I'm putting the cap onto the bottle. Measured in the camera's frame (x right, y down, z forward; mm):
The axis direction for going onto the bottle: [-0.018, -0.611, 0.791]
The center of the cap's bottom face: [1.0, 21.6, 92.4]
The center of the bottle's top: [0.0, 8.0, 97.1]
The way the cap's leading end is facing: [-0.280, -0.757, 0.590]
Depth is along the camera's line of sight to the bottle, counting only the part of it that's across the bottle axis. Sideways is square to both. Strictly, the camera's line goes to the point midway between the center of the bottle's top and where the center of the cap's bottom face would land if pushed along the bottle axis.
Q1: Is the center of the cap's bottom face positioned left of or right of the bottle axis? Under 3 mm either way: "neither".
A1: neither
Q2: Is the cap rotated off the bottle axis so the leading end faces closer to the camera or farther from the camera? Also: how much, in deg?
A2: Closer, 15°
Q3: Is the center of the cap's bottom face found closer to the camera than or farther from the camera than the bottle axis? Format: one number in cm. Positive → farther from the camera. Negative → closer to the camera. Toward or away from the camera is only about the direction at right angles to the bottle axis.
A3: +0.8
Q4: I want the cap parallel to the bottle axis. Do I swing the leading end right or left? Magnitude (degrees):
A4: Right, 15°
